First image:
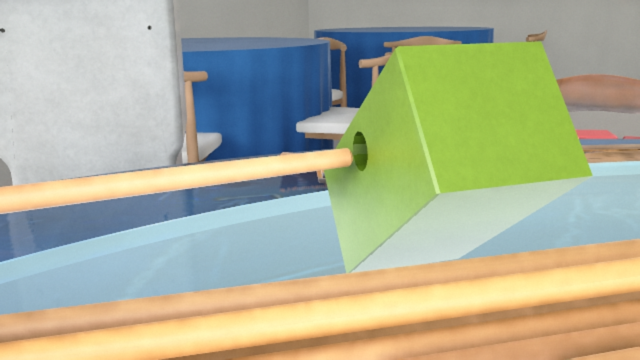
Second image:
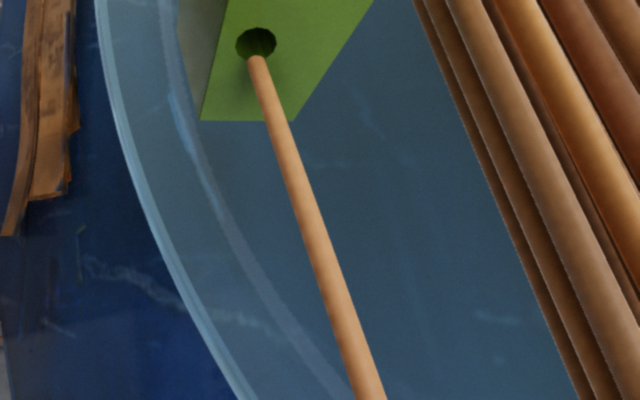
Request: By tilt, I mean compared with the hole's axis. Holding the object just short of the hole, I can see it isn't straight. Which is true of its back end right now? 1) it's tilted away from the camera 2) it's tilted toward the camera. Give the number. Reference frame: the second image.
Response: 1
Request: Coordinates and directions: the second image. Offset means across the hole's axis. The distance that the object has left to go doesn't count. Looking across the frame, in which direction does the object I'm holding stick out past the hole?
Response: To the left.
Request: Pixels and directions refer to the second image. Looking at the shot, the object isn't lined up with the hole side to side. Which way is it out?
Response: Left
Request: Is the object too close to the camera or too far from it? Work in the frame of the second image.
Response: Too far
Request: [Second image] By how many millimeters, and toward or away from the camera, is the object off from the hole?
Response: 2.8 mm away from the camera.
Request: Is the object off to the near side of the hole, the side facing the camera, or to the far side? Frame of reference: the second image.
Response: far
